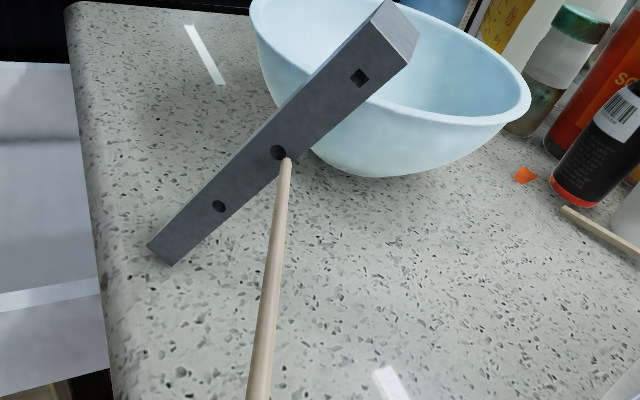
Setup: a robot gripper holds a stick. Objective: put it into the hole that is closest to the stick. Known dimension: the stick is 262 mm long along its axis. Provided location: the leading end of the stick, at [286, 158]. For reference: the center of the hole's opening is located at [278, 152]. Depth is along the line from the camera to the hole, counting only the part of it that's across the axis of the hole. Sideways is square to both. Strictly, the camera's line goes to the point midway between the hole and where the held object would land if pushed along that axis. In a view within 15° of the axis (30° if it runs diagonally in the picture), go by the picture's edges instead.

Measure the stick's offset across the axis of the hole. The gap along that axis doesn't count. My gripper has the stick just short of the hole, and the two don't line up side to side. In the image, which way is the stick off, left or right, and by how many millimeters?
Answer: Right, 3.6 mm
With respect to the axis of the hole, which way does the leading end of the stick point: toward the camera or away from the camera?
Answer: Toward
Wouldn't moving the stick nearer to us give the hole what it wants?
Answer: No
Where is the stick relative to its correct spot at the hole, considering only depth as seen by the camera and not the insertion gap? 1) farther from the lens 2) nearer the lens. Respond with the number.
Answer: 2
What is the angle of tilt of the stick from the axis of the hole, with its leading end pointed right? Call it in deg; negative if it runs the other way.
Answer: -21
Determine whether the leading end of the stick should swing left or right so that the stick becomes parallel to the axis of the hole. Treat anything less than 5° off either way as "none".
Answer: Right
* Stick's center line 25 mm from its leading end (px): [278, 223]
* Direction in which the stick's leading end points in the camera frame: [0.05, -0.84, 0.55]
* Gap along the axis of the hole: 4.7 mm
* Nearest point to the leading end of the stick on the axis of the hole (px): [273, 159]
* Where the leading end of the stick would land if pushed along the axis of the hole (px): [291, 151]
